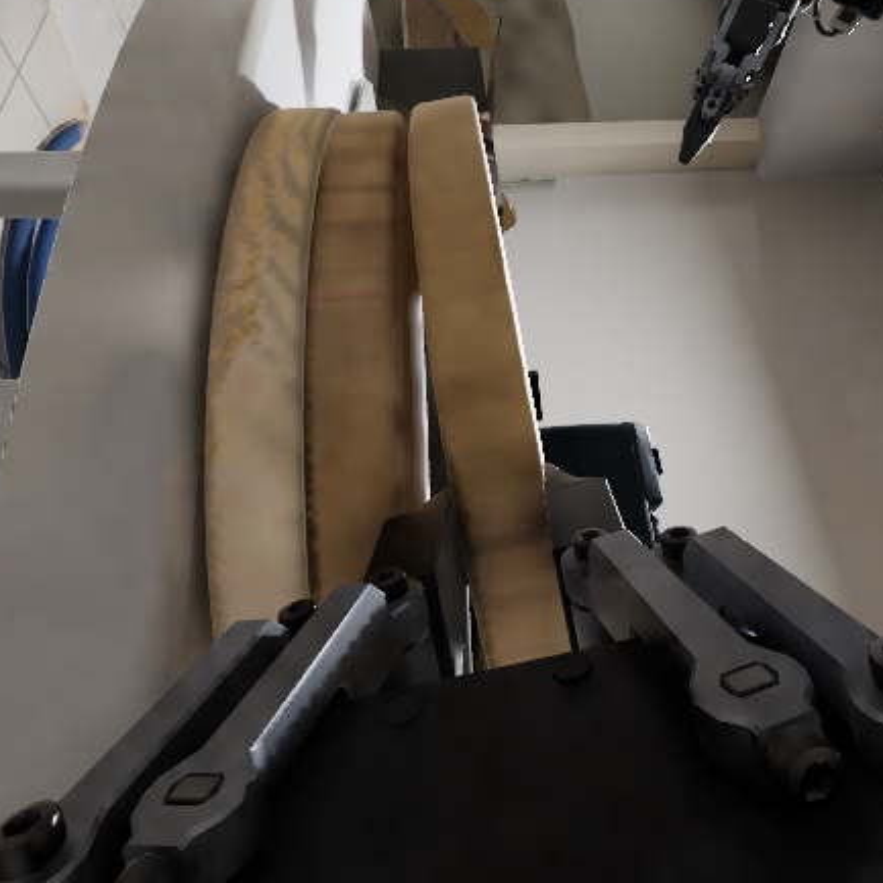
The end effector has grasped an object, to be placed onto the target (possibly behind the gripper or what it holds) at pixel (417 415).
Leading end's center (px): (475, 408)
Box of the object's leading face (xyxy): [406, 108, 533, 776]
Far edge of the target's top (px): (427, 414)
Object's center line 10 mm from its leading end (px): (504, 403)
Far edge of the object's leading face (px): (491, 405)
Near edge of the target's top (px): (395, 418)
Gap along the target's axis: 20 mm
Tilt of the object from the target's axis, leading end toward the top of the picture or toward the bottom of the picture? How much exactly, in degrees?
Down, 7°
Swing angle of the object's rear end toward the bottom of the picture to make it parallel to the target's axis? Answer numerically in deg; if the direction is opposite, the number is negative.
7
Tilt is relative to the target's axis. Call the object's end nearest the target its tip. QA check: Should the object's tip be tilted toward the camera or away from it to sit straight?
The tip should be tilted 6° toward the camera.
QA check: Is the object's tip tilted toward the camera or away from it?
The tip is tilted 6° away from the camera.
